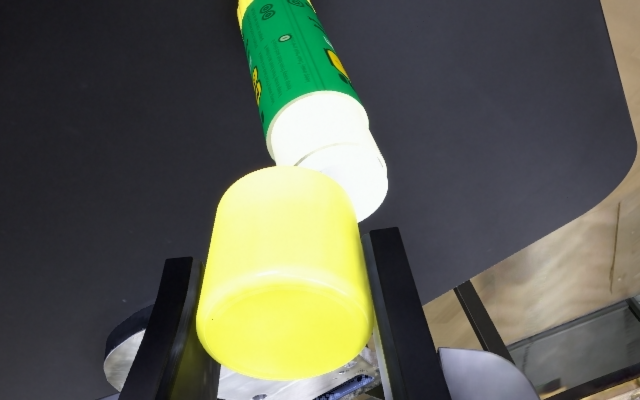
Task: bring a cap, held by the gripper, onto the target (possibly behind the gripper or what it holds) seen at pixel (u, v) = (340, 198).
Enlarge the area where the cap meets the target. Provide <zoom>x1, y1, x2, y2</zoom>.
<zoom>140, 60, 480, 400</zoom>
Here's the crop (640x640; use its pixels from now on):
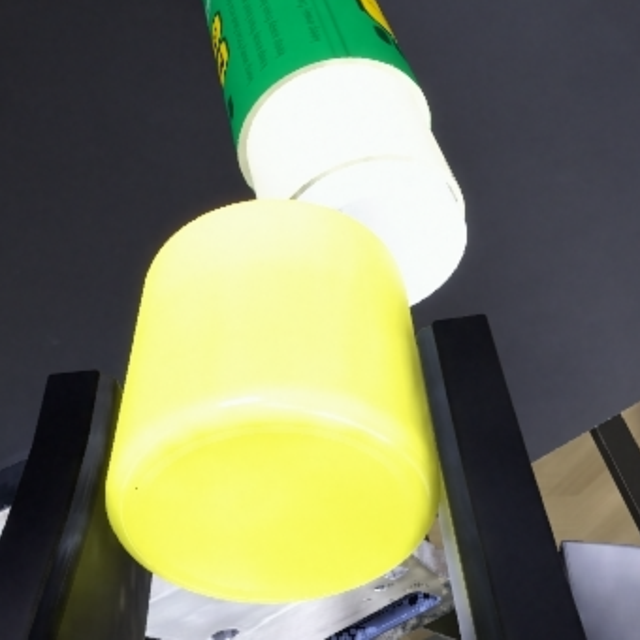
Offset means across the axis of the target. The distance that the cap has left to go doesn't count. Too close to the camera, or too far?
Too close.
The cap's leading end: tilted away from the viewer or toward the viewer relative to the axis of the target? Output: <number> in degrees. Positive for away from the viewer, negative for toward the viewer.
+10
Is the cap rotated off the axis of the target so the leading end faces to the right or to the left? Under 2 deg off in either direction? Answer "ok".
right
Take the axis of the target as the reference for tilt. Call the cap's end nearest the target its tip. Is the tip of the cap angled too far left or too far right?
Too far right
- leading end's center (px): (276, 307)
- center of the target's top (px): (377, 260)
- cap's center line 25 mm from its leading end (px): (275, 481)
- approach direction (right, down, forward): [-0.22, -0.71, 0.67]
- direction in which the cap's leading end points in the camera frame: [-0.06, -0.61, 0.79]
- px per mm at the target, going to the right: 7.7
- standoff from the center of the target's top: 8.0 mm
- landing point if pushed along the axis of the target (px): (265, 259)
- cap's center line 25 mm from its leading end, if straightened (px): (320, 497)
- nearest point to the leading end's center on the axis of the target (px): (393, 306)
